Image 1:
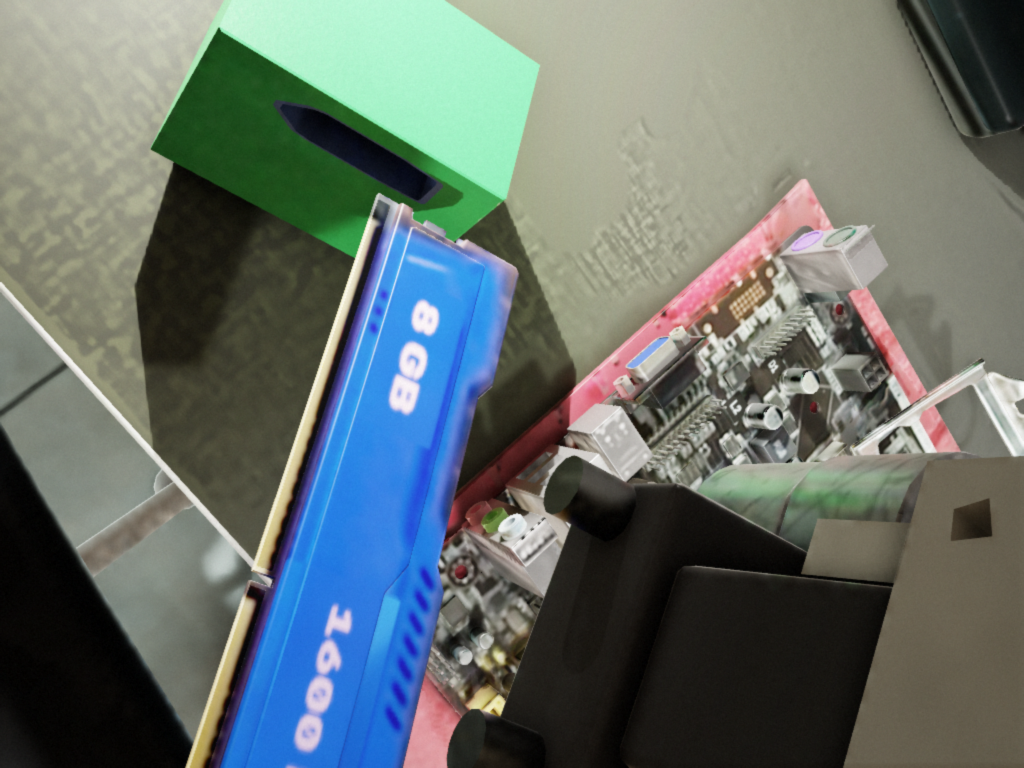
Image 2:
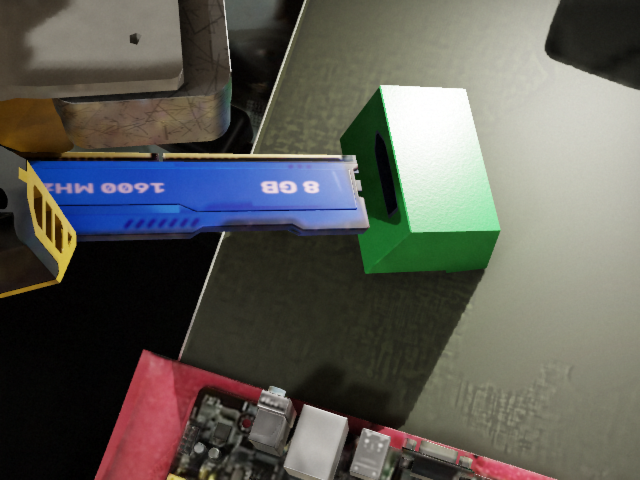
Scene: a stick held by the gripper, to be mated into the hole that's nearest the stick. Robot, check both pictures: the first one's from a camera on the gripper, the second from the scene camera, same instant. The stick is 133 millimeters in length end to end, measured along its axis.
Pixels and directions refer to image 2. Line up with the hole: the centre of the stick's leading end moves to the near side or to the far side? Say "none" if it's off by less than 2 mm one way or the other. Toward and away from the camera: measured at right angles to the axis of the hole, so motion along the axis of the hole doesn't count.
Far side
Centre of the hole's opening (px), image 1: [357, 150]
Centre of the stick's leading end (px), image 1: [447, 234]
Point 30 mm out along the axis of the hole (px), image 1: [318, 259]
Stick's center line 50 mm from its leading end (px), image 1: [384, 453]
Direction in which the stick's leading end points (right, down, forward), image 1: [0.19, -0.86, 0.48]
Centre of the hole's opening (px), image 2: [384, 172]
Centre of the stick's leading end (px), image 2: [361, 192]
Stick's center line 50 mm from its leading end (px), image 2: [240, 193]
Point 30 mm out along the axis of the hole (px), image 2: [320, 171]
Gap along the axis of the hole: 22.3 mm
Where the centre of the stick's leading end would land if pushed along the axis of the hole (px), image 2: [411, 192]
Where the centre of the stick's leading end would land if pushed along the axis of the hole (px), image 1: [470, 151]
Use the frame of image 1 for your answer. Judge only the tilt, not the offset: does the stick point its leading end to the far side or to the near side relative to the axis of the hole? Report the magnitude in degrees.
0°
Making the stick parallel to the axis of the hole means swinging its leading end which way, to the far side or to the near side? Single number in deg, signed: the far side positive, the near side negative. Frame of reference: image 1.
0
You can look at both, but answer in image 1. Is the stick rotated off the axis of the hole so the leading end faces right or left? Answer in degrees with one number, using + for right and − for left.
0
